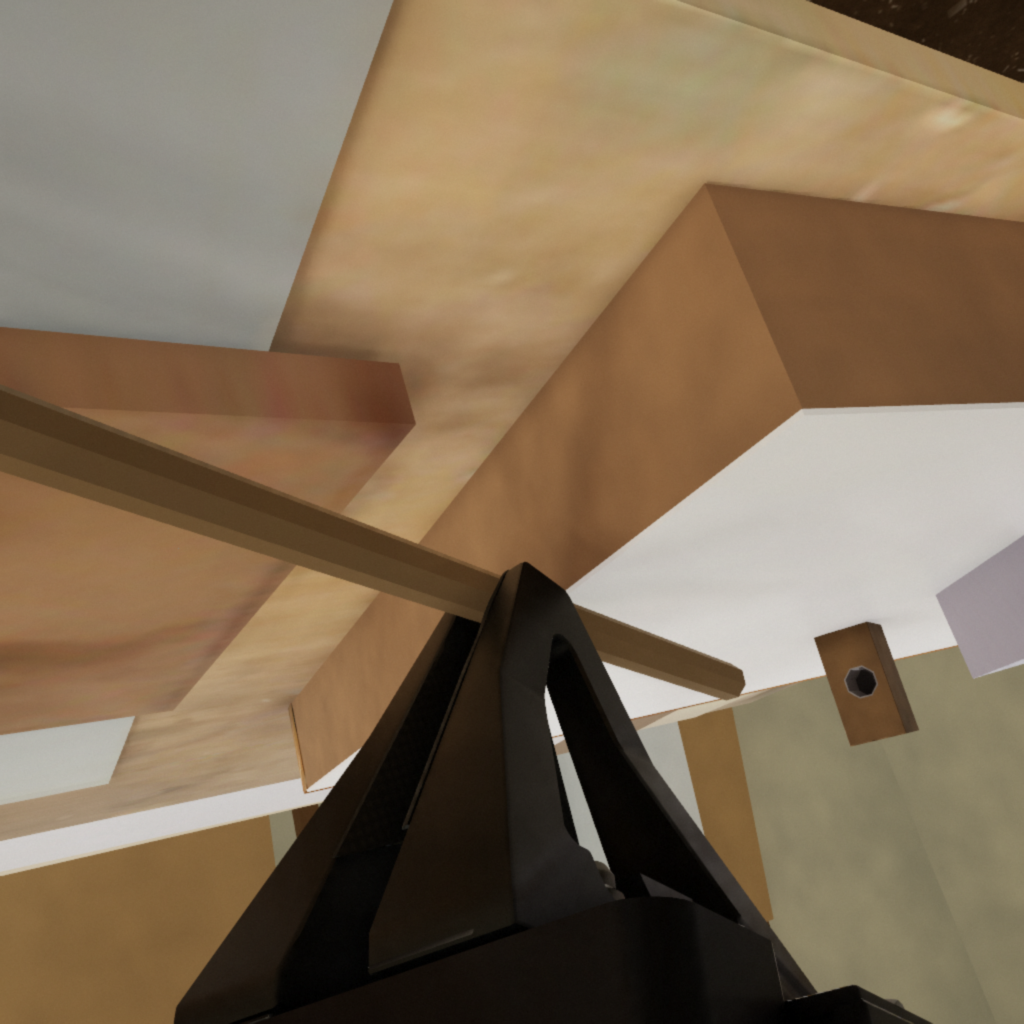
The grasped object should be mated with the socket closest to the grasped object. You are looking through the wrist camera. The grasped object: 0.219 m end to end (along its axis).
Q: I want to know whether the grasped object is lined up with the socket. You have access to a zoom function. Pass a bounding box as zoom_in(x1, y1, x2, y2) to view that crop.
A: zoom_in(620, 530, 920, 830)
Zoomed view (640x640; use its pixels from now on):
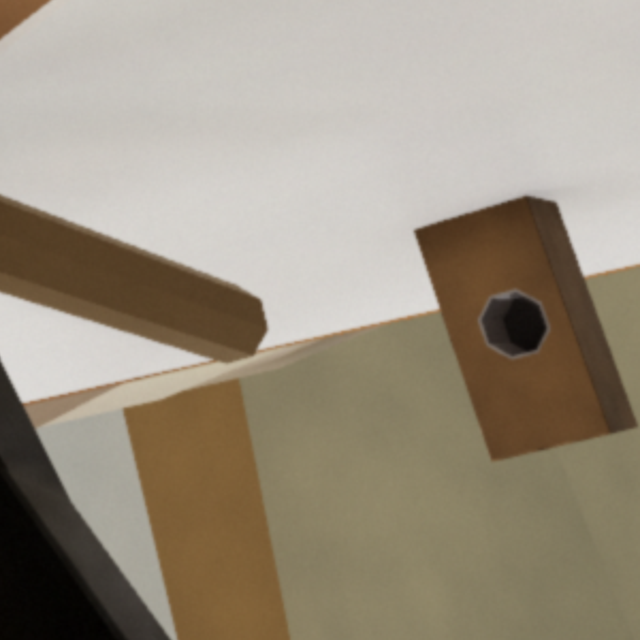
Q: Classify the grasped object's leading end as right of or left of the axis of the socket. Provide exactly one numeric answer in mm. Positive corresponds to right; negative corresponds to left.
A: -3.2
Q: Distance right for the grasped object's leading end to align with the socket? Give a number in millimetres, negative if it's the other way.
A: 3.2
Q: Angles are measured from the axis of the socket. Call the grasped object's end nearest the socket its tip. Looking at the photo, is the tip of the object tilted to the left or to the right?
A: To the right.
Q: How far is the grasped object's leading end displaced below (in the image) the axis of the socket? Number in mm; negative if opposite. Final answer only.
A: -0.4
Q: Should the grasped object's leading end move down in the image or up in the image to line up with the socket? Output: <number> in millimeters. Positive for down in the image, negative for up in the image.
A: 0.4
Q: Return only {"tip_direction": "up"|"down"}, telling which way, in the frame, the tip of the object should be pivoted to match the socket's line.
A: {"tip_direction": "up"}
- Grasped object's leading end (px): (231, 324)
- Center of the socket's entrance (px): (513, 324)
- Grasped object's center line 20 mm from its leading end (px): (147, 295)
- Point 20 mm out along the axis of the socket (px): (484, 324)
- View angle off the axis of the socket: 12.7°
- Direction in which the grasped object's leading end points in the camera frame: [0.63, 0.30, 0.72]
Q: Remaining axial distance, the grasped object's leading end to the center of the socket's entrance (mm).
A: Hard to tell when looking along the axis: roughly 100 to 137 mm. A look from the side would help.
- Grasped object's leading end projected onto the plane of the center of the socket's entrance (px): (494, 321)
